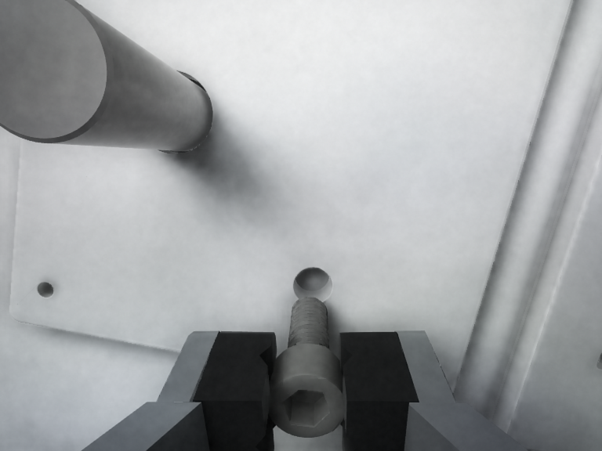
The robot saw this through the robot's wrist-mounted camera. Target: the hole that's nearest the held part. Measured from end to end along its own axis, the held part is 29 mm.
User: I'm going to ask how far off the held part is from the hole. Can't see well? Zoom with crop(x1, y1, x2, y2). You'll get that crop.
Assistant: crop(240, 230, 420, 410)
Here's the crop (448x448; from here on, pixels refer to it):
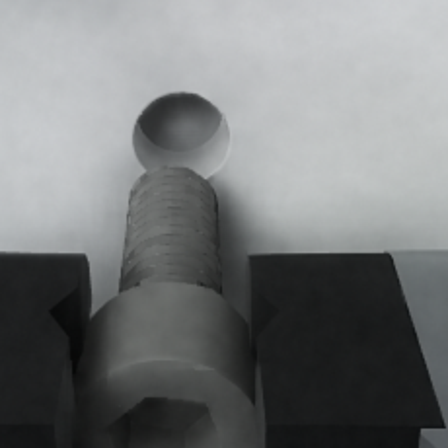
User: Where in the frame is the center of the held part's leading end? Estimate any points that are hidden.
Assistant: [173, 201]
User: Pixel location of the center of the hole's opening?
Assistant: [181, 139]
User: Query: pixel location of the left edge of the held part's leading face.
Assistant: [129, 203]
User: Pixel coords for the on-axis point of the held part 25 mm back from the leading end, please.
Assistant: [167, 402]
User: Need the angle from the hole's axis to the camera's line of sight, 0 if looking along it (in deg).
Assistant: 19°
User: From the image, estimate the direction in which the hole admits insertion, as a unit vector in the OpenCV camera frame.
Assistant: [0.01, -0.18, 0.98]
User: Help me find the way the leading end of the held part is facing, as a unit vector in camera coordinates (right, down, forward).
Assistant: [0.04, -0.32, 0.95]
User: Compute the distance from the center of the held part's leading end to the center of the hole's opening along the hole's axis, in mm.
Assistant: 2.5 mm
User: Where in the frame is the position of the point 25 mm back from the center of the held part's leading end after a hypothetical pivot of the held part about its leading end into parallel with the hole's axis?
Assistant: [179, 355]
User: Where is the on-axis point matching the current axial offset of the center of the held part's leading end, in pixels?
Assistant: [182, 149]
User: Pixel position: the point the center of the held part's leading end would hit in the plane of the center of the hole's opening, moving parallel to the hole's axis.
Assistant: [173, 191]
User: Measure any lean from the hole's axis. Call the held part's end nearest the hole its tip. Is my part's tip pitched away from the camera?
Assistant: No.
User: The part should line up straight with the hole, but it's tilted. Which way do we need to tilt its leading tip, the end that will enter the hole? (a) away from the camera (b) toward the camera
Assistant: a
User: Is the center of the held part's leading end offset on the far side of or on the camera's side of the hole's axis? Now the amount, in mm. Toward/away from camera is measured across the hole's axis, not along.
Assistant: far side, 5.0 mm
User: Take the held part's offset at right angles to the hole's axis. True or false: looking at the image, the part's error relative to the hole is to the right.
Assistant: False
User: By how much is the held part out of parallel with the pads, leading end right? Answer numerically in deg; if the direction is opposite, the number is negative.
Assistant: 0
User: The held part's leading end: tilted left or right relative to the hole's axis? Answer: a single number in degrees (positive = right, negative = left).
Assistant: 2
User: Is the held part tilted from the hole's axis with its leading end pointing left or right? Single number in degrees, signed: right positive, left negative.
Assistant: 2
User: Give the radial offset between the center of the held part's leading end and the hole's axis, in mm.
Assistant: 5.2 mm
